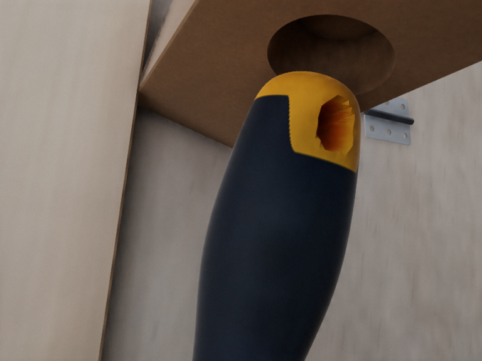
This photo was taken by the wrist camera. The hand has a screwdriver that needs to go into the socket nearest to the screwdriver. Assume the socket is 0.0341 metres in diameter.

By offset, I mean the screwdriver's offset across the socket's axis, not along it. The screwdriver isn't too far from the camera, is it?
No, it isn't.

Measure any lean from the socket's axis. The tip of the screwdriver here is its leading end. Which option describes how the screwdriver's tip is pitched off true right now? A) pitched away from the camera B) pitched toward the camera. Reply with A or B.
B

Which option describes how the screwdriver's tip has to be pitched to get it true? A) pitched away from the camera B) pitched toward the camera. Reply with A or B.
A

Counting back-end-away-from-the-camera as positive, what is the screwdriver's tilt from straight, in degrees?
14 degrees

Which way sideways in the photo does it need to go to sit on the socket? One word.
right
